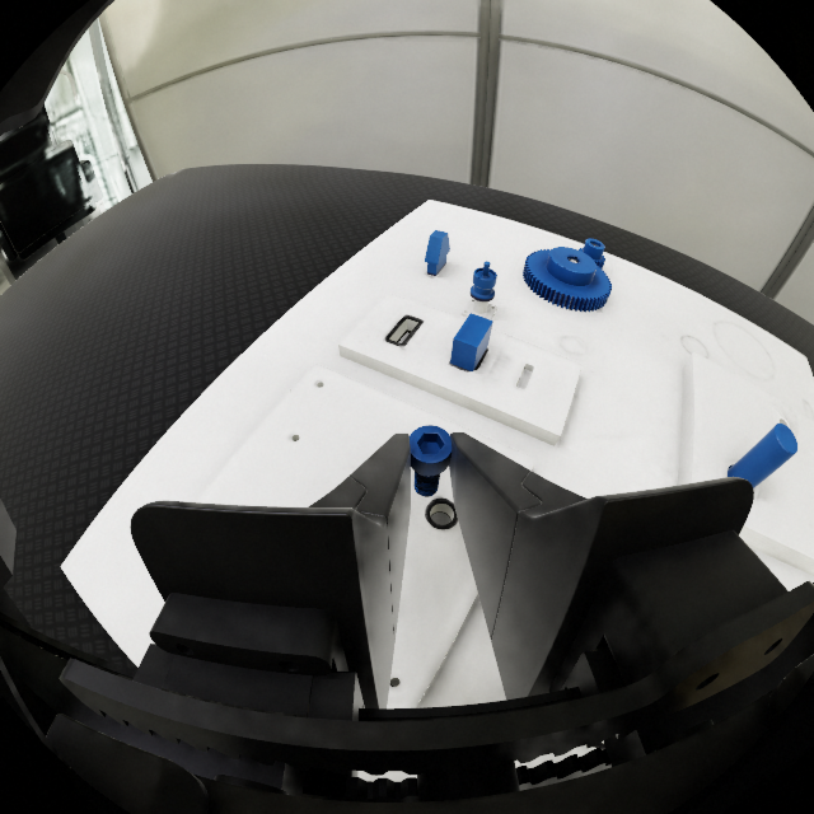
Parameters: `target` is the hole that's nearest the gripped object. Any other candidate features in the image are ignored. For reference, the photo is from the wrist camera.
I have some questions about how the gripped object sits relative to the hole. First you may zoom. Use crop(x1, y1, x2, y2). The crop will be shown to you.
crop(360, 420, 490, 550)
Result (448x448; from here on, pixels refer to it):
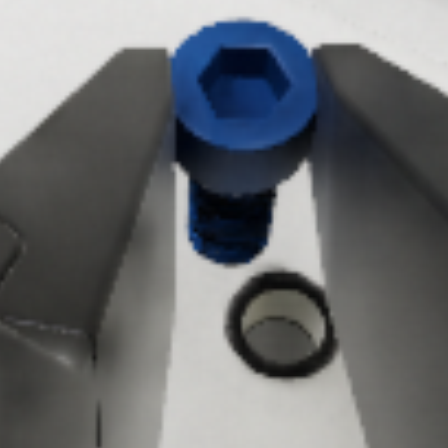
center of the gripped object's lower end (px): (228, 231)
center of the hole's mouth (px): (283, 324)
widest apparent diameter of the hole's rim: 84 px
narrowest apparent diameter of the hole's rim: 76 px
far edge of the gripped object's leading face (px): (234, 194)
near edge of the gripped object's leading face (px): (221, 268)
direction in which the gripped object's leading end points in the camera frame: [0.00, 0.60, 0.80]
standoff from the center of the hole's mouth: 15.0 mm
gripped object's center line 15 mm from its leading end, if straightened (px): (236, 157)
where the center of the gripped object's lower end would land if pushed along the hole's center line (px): (221, 291)

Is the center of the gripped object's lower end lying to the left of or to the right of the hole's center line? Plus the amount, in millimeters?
7.1 mm left

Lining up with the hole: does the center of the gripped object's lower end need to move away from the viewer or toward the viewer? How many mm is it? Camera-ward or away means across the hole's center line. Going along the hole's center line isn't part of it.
2.7 mm toward
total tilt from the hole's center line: 0°
